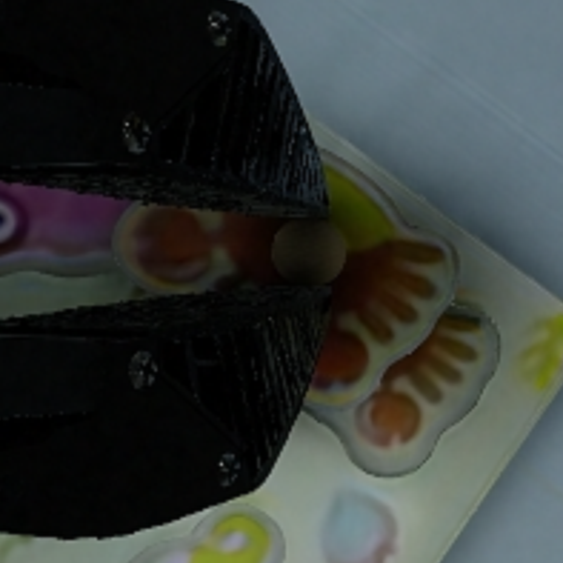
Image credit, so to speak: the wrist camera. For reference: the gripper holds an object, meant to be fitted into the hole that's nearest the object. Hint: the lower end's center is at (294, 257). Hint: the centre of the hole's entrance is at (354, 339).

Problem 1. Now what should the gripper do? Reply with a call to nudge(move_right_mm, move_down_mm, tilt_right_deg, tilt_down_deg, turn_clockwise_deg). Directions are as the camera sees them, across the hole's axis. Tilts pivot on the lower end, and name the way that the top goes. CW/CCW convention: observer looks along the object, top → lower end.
nudge(12.1, 14.3, -4, -9, -1)

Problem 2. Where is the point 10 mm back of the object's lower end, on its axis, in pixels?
(296, 258)

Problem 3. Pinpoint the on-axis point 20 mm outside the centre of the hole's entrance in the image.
(356, 332)

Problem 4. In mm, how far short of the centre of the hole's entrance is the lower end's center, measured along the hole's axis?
Hard to tell from nearly end-on: about 6 to 32 mm. A side view would help.

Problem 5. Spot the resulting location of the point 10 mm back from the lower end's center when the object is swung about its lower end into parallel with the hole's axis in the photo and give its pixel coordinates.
(292, 249)

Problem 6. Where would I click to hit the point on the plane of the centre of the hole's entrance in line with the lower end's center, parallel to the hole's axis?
(297, 273)
